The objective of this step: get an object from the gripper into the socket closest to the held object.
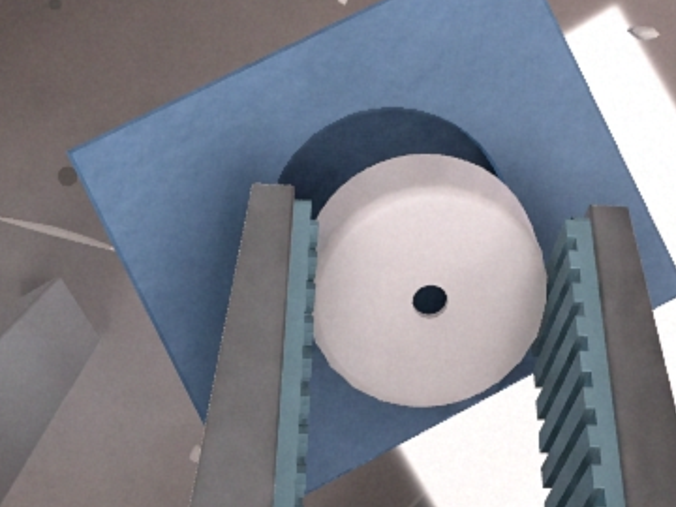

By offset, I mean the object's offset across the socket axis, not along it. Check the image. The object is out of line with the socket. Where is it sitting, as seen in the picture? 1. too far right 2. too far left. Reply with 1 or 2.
1

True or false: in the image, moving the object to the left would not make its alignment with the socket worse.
True

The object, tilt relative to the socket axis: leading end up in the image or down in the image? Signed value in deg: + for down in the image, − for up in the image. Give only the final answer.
-14

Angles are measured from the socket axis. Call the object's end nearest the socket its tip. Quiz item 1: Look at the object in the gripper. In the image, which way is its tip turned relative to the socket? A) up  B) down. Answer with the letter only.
A

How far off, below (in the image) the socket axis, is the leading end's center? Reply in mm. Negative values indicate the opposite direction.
3.1

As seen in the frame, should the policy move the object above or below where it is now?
Above

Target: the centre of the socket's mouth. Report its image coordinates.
(391, 231)

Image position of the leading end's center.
(422, 265)

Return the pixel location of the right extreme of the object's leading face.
(536, 262)

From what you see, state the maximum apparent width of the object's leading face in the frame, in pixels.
234

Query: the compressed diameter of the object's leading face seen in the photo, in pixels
215

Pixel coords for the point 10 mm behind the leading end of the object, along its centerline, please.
(429, 296)

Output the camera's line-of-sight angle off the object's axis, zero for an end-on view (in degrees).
23

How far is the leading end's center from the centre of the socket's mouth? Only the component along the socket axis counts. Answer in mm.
Unclear when looking along the axis: probably 0 to 14 mm. A side view would help.

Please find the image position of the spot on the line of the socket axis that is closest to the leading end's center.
(396, 242)

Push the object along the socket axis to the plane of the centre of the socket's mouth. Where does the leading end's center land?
(416, 253)
